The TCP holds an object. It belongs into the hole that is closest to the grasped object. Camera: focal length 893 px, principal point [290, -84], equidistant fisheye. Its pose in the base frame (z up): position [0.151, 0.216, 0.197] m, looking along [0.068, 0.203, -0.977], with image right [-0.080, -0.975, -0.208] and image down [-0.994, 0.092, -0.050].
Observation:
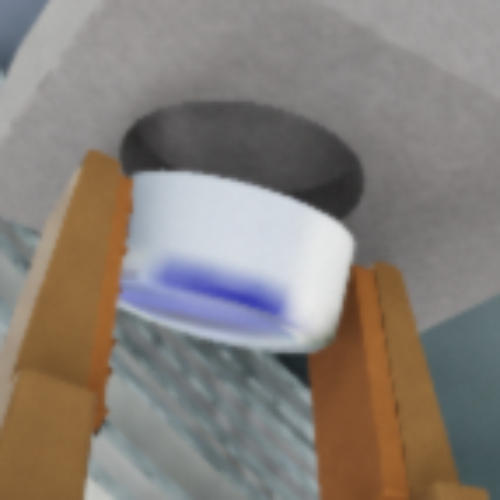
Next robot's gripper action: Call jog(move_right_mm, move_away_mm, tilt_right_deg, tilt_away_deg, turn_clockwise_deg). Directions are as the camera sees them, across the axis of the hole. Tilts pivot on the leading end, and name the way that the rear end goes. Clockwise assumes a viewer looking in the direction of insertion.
jog(-0.2, -0.3, 5, -13, 0)
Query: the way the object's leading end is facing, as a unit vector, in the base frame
[0.79, -0.16, -0.60]
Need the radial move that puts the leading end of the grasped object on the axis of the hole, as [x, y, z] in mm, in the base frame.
[0.3, 0.1, 0.3]
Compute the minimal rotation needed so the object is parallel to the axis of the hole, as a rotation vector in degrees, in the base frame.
[7, 10, 6]
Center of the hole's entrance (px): [240, 177]
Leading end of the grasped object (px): [234, 222]
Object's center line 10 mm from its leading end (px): [215, 294]
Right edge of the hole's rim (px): [363, 195]
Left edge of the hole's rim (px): [119, 155]
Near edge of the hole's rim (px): [252, 102]
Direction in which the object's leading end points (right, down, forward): [0.22, -0.77, 0.60]
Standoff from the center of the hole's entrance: 6.9 mm
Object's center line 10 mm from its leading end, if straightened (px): [223, 290]
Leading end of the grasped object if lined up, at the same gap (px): [233, 221]
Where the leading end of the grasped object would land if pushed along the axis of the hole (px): [242, 178]
